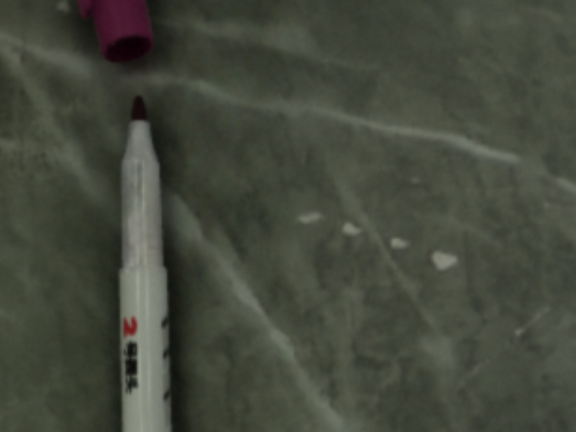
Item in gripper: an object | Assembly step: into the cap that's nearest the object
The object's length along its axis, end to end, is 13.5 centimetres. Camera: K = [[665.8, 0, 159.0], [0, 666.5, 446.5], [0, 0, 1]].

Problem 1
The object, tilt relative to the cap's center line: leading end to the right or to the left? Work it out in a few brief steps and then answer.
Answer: Leading end at (138, 96)
50 mm back along its center line: (144, 341)
If it were straight, that would be at (191, 336)
The difference has a component of 46.7 px to the left
At about 4.7 px/mm, that's 46.7 / 4.7 = 9.9 mm
Its tail end leans asin(9.9 / 50) = 11° that way, so its leading end points to the right
Answer: right
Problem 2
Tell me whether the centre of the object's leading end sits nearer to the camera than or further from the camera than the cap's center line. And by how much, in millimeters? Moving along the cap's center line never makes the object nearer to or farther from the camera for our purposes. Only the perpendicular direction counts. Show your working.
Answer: Leading end at (138, 96), cap at (128, 49)
Gap along the axis ≈ 8.4 mm
Pushed straight in, it lands at (129, 53)
Its miss has a component of 4.4 px further from the camera
Scale that way ≈ 2.33 px/mm
Offset = 4.4 / 2.33 = 1.9 mm
Answer: 1.9 mm further
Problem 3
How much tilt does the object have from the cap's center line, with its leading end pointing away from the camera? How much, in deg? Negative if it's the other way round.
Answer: 3
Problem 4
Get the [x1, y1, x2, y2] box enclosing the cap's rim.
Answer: [105, 36, 150, 61]
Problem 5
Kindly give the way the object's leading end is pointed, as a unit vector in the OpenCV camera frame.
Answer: [-0.02, -1.00, -0.08]
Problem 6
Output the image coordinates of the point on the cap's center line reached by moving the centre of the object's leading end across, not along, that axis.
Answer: (137, 92)
